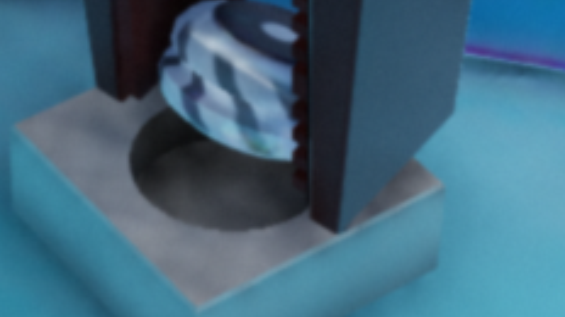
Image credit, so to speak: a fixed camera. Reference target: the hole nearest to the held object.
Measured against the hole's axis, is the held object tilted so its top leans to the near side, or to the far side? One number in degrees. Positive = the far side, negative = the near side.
18
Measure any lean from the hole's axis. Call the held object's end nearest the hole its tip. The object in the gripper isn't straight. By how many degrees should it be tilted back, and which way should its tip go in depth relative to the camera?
18°, tip away from the camera
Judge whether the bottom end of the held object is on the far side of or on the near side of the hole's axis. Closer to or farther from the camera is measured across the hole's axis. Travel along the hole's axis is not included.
Near side
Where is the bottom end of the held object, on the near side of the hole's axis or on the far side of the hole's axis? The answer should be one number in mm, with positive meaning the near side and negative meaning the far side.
3
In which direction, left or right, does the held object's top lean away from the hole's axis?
Right
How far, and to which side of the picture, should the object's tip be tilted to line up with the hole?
18° to the right
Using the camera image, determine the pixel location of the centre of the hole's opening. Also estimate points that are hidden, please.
(230, 160)
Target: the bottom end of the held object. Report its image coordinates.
(243, 125)
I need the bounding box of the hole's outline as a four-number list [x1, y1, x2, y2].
[129, 93, 332, 231]
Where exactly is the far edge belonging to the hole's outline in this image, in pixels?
(233, 93)
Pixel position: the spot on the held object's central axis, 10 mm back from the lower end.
(274, 47)
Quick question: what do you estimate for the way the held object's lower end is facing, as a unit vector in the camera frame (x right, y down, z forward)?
[-0.33, 0.84, 0.43]
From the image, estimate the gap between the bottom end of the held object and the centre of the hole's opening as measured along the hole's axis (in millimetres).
8 mm
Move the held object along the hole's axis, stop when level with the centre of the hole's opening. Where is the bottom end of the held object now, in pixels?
(241, 180)
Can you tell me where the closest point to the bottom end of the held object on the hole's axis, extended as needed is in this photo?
(232, 105)
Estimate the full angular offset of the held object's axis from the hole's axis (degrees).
25°
